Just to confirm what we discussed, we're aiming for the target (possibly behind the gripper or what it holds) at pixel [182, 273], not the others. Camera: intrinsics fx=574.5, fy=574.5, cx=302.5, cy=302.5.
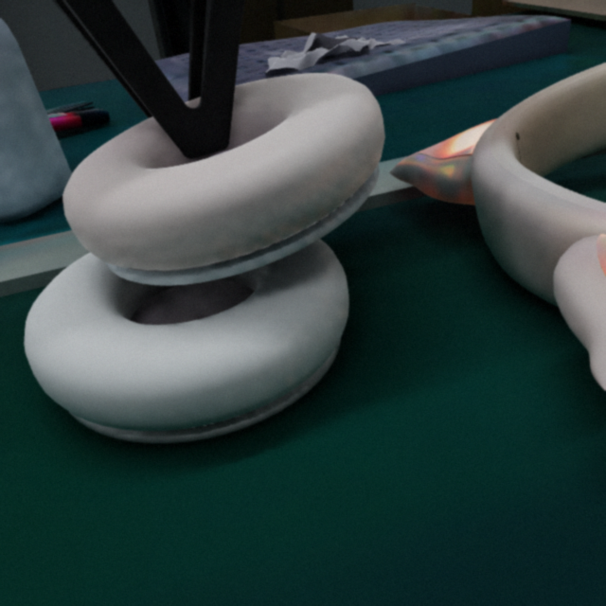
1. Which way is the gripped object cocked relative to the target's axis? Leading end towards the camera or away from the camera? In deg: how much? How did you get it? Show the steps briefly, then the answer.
If it were straight, the gripped object would be seen about 68° from end-on
It's seen about 68° from end-on
Its top leans 68 - 68 = 0°
=> 0°
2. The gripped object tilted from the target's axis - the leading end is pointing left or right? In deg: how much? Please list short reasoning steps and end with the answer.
Leading end at (240, 203)
20 mm back along its center line: (217, 143)
If it were straight, that would be at (229, 140)
The difference has a component of 12.2 px left
At about 3.41 px/mm, that's 12.2 / 3.41 = 3.6 mm
Its top leans asin(3.6 / 20) = 10° that way, so its leading end points right
=> 10° right
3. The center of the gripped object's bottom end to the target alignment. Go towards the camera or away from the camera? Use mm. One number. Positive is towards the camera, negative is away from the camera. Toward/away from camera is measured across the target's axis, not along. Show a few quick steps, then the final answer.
Leading end at (240, 203), target at (182, 273)
Gap along the axis ≈ 11.1 mm
Pushed straight on, it lands at (245, 235)
Its miss has a component of 25.4 px away from the camera
Scale that way ≈ 1.44 px/mm
Offset = 25.4 / 1.44 = 17.6 mm
=> 17.6
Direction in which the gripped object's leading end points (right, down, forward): [0.27, 0.79, 0.55]
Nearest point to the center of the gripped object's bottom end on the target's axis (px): (173, 239)
